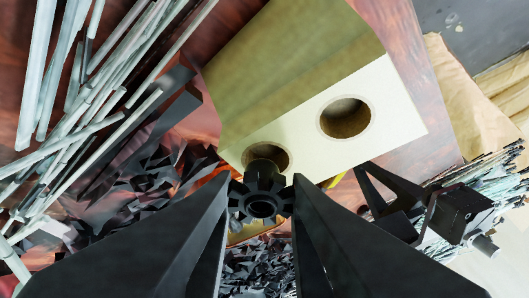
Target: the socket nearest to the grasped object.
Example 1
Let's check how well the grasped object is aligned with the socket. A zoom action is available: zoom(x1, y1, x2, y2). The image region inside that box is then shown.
zoom(210, 130, 310, 230)
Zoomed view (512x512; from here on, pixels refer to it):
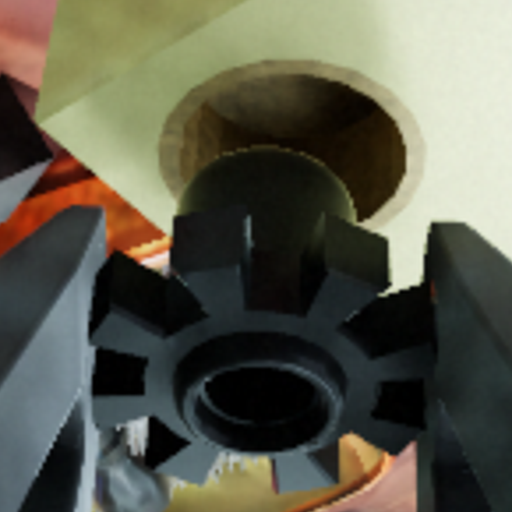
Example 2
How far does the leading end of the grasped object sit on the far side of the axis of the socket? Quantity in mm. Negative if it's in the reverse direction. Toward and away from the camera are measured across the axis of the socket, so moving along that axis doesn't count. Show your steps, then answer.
Leading end at (265, 204), socket at (291, 160)
Gap along the axis ≈ 2.6 mm
Pushed straight in, it lands at (266, 181)
Its miss has a component of 21.6 px farther from the camera
Scale that way ≈ 8.95 px/mm
Offset = 21.6 / 8.95 = 2.4 mm
Final answer: 2.4
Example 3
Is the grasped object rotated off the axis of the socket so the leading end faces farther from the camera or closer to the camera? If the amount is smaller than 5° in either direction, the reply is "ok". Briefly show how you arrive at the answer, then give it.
Leading end at (265, 204)
20 mm back along its center line: (259, 411)
If it were straight, that would be at (257, 414)
The difference has a component of 2.9 px closer to the camera
At about 8.77 px/mm, that's 2.9 / 8.77 = 0.3 mm
Its tail end leans asin(0.3 / 20) = 1° that way, so its leading end points farther from the camera
Final answer: ok
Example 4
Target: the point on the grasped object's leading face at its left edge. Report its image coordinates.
(177, 202)
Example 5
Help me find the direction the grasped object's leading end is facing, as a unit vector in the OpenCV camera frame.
[0.02, -0.66, 0.75]
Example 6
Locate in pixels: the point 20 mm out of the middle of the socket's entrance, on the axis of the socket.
(286, 363)
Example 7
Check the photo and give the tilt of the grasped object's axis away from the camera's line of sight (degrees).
45°
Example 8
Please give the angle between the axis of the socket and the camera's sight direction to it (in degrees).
45°
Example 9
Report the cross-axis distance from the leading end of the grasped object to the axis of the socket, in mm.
3.1 mm
